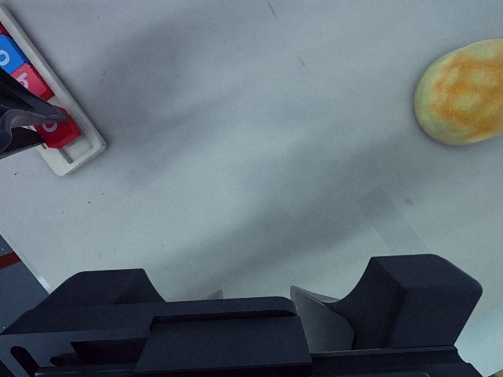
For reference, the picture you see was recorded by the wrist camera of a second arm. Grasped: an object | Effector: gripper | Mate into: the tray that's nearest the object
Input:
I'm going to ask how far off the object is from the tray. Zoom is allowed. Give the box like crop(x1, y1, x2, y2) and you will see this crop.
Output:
crop(0, 50, 150, 200)
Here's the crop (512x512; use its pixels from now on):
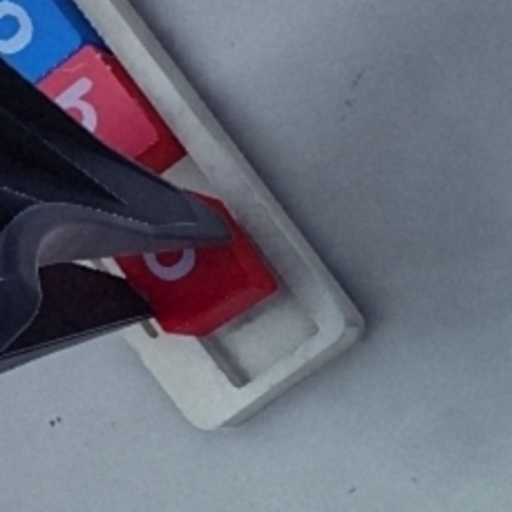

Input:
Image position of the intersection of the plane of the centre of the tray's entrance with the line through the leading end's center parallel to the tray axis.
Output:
(211, 269)

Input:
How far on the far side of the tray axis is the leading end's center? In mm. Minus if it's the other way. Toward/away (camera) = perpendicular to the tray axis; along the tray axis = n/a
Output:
-1.3

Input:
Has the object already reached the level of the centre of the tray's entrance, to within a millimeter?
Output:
yes

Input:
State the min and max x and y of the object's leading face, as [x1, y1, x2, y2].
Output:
[135, 195, 282, 341]

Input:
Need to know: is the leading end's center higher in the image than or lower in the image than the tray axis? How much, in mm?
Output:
lower, 0.8 mm

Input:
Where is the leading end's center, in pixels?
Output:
(209, 269)

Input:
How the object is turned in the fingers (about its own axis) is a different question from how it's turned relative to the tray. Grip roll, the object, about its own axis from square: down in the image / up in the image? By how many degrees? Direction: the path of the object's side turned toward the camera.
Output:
down, 11°

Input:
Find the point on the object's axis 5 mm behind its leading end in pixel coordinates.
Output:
(191, 265)

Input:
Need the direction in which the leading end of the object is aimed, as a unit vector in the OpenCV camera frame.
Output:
[0.00, -0.11, 0.99]

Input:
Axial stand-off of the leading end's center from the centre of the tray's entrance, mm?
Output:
0.6 mm

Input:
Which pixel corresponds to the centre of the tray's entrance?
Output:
(207, 266)

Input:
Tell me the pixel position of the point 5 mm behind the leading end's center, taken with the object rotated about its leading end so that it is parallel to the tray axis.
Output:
(191, 265)

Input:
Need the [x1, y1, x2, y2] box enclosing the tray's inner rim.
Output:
[89, 135, 322, 391]

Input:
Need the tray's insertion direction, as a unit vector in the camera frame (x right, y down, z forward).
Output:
[0.00, -0.11, 0.99]
